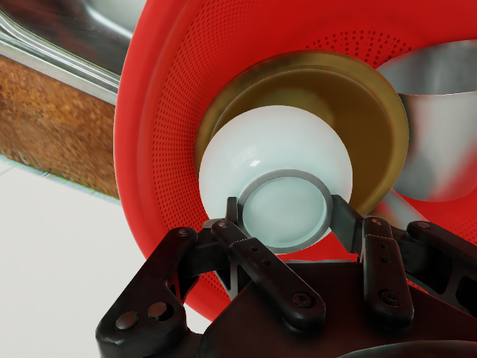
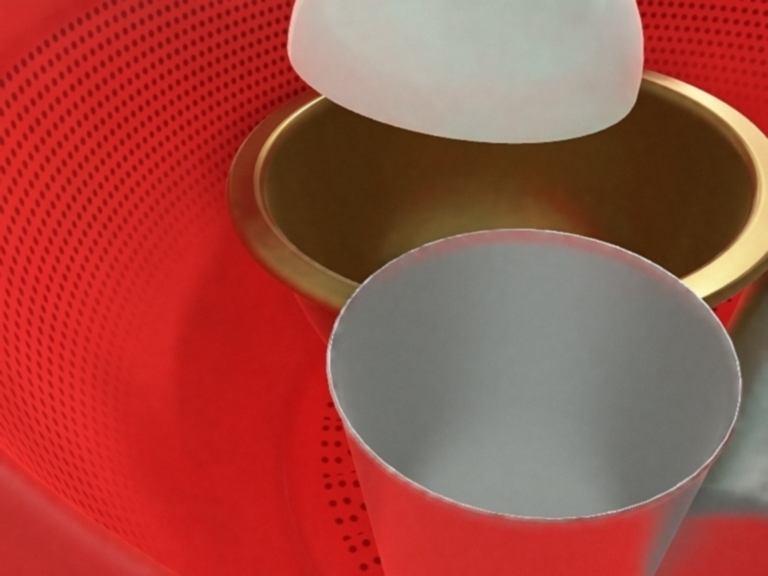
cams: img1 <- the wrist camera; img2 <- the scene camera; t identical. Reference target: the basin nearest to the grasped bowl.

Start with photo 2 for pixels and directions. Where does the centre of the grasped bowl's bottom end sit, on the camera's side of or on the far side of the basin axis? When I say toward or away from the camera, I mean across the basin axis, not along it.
Far side

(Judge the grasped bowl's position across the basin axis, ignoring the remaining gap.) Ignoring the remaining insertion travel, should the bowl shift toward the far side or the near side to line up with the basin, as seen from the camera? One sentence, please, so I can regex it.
It should shift toward the near side.

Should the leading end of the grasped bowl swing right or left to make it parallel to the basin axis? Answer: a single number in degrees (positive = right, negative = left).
9

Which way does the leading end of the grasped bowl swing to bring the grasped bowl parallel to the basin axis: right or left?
Right

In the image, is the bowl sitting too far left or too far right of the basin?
Left

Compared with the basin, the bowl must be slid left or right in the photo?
Right

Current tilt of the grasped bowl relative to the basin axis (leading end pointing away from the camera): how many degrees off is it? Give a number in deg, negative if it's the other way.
-2

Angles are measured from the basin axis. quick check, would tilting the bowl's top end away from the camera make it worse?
yes
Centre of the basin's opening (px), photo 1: [296, 167]
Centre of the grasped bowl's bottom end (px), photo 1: [272, 180]
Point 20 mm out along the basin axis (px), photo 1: [300, 178]
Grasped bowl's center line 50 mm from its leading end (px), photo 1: [283, 210]
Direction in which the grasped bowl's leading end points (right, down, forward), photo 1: [-0.01, -0.40, 0.92]
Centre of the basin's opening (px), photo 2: [498, 153]
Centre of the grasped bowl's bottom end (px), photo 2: [461, 63]
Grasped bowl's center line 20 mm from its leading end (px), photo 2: [470, 8]
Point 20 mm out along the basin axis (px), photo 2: [500, 102]
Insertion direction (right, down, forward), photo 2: [0.05, 0.78, 0.63]
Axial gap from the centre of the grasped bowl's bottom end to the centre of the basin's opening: 25.5 mm
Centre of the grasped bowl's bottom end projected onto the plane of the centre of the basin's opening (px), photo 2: [460, 127]
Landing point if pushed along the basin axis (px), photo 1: [270, 166]

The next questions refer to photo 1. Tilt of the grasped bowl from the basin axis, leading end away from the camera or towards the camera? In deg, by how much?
Away, 7 degrees

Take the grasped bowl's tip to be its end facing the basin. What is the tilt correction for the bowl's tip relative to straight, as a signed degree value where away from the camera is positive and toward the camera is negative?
-7°
